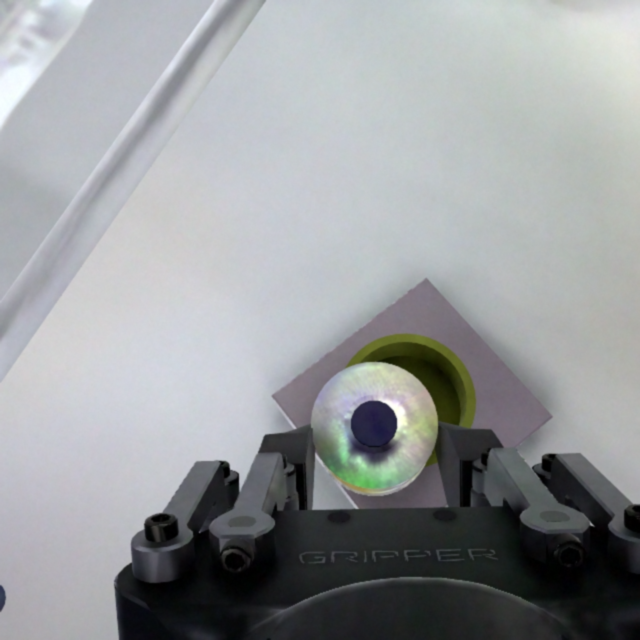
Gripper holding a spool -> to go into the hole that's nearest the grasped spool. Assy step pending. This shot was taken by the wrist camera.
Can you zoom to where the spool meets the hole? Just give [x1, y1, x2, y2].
[200, 260, 550, 610]
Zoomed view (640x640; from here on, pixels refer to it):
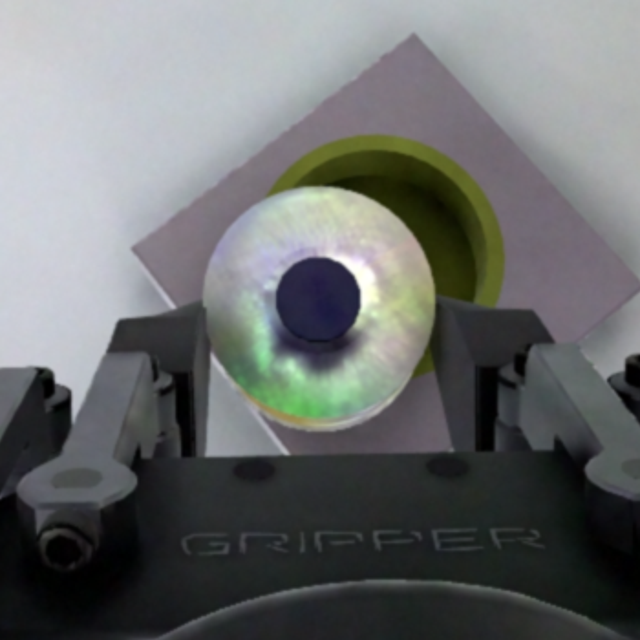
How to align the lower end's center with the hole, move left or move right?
right
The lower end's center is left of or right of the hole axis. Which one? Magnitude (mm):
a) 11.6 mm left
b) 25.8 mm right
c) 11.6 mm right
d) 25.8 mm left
a
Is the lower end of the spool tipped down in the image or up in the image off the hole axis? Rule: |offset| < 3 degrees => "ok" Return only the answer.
ok
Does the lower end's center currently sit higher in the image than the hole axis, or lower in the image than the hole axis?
lower
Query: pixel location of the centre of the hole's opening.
(376, 254)
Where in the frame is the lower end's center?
(318, 325)
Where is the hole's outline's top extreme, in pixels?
(372, 149)
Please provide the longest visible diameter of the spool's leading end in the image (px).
208
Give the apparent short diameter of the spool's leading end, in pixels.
204
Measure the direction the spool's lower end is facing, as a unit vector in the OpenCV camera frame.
[0.07, 0.31, 0.95]
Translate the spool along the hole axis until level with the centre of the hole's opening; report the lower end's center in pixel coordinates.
(317, 333)
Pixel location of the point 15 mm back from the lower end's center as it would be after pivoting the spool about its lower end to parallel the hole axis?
(318, 310)
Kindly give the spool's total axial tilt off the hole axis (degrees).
1
